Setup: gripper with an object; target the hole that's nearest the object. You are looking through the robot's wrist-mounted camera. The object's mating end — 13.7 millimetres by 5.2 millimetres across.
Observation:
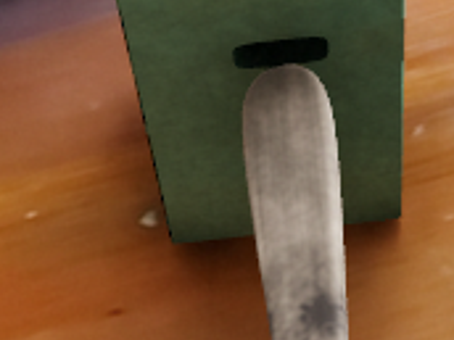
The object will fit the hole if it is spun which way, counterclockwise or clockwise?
clockwise
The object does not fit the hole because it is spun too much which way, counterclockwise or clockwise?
counterclockwise
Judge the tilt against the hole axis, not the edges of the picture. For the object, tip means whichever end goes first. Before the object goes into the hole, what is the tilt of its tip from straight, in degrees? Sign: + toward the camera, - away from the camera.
-7.4°
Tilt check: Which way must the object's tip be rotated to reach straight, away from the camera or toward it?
The tip must be rotated 7.4° toward the camera.
